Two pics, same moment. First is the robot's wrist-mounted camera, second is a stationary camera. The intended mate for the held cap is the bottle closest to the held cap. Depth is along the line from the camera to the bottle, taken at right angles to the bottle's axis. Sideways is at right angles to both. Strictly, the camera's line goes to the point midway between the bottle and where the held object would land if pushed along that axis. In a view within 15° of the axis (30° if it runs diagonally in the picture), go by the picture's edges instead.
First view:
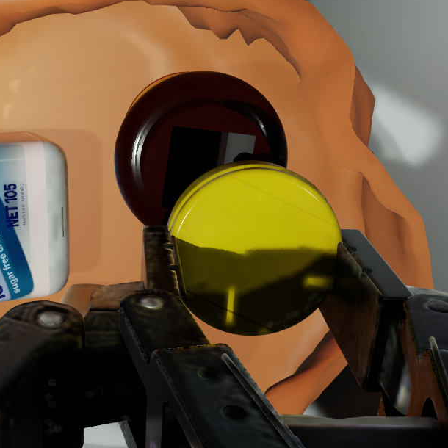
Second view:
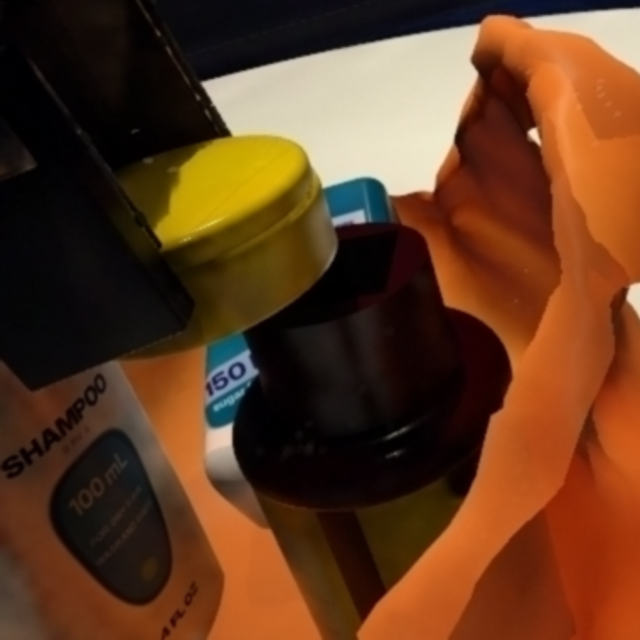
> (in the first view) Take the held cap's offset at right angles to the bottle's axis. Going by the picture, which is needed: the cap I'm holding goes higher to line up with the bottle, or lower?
higher

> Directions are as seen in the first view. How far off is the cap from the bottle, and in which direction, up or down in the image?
15.8 mm down

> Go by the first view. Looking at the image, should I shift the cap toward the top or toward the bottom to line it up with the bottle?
Shift it toward the top of the image.

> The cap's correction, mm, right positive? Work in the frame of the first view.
-9.4 mm

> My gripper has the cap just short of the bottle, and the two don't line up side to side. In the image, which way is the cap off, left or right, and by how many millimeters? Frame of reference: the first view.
Right, 9.4 mm

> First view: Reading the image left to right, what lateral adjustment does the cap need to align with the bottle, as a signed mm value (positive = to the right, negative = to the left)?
-9.4 mm
